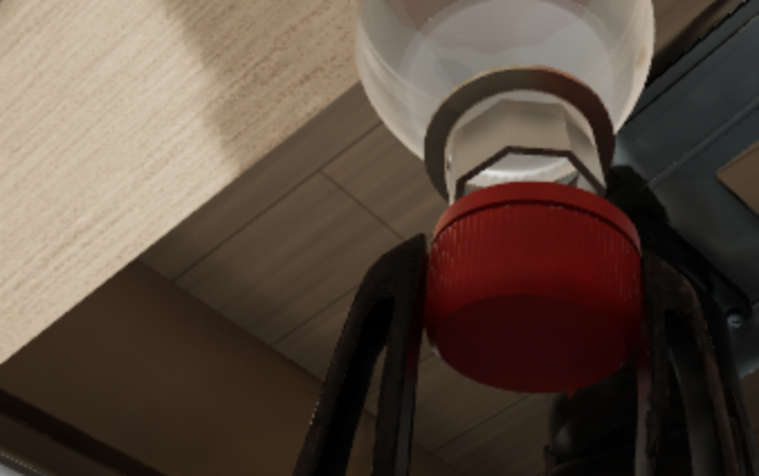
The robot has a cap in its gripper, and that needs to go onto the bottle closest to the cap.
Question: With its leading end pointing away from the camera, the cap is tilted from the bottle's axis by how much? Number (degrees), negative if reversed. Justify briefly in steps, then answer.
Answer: If it were straight, the cap would be seen about 41° from end-on
It's seen about 53° from end-on
Its back end leans 53 - 41 = 12° away from the camera, so its leading end points toward the camera
Answer: -12
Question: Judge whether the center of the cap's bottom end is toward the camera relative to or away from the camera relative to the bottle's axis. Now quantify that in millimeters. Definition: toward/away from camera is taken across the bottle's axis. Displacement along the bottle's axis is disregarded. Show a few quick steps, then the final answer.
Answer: Leading end at (536, 248), bottle at (527, 208)
Gap along the axis ≈ 11.8 mm
Pushed straight on, it lands at (529, 199)
Its miss has a component of 9.1 px toward the camera
Scale that way ≈ 4.92 px/mm
Offset = 9.1 / 4.92 = 1.8 mm
Answer: Toward, 1.8 mm
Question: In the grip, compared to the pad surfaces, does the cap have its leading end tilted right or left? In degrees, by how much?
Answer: Right, 1 degree
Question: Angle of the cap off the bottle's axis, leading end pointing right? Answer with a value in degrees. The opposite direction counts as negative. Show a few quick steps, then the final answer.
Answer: Leading end at (536, 248)
10 mm back along its center line: (532, 304)
If it were straight, that would be at (543, 294)
The difference has a component of 11.5 px left
At about 7.09 px/mm, that's 11.5 / 7.09 = 1.6 mm
Its back end leans asin(1.6 / 10) = 9° that way, so its leading end points right
Answer: 9
